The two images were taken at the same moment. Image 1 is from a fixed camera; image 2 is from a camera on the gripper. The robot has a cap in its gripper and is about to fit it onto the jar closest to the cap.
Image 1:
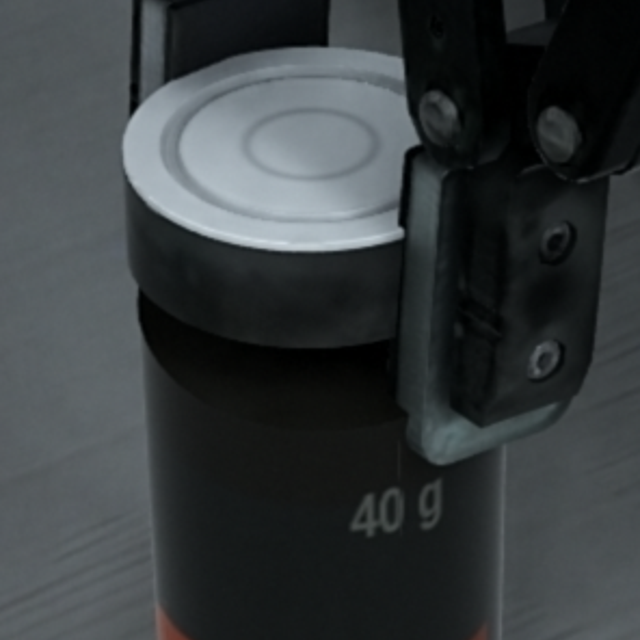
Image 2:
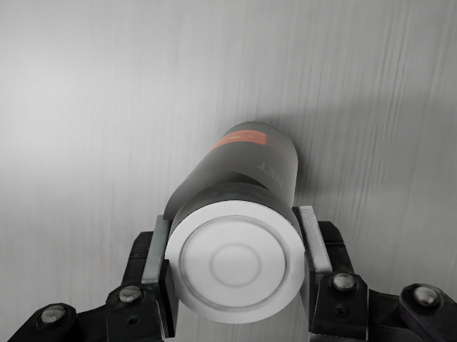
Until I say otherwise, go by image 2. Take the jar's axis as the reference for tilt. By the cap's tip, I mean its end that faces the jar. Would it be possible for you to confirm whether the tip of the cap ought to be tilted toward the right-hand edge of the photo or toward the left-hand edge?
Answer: It ought to be tilted toward the right-hand edge.
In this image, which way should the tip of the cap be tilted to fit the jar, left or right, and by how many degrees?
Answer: Right, 10 degrees
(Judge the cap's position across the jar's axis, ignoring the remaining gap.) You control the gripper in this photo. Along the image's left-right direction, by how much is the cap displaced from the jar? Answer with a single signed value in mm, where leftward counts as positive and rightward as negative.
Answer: -4.5 mm
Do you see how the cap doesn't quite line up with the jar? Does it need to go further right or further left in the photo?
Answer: It needs to go further left.
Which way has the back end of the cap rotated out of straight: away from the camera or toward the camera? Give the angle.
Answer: Away from the camera, 3°
